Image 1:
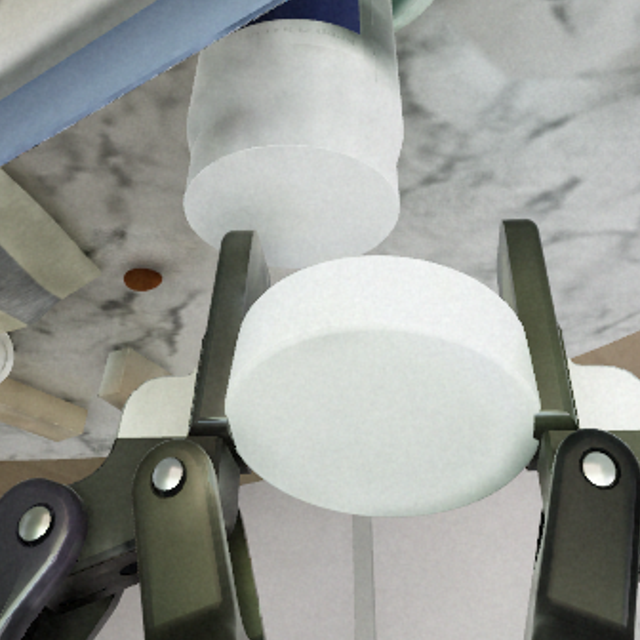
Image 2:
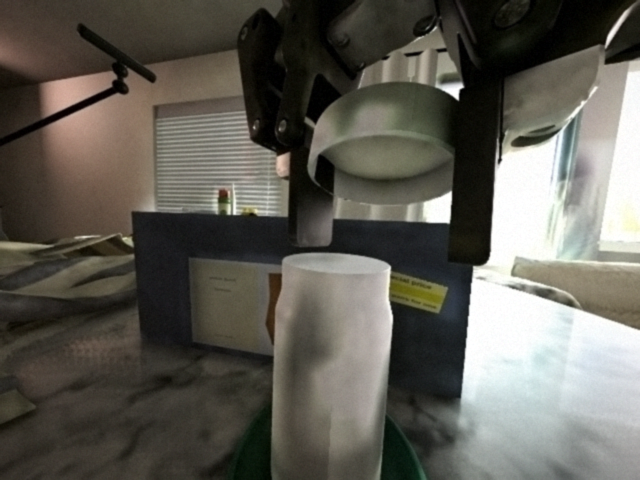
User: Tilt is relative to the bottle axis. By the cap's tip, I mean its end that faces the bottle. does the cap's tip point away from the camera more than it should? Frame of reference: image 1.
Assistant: yes

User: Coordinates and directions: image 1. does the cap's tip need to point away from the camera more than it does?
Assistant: no

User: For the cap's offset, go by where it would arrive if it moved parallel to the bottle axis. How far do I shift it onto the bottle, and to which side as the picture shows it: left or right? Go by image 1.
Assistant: 16 mm to the left

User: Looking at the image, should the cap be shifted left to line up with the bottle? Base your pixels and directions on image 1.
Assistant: Yes

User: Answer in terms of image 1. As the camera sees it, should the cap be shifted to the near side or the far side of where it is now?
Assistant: the far side

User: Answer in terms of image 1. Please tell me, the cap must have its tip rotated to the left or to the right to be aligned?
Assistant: To the left.

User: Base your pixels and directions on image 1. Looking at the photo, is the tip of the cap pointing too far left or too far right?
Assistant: It's pointing too far right.

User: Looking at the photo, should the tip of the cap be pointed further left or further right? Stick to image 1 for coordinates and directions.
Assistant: It should be pointed further left.
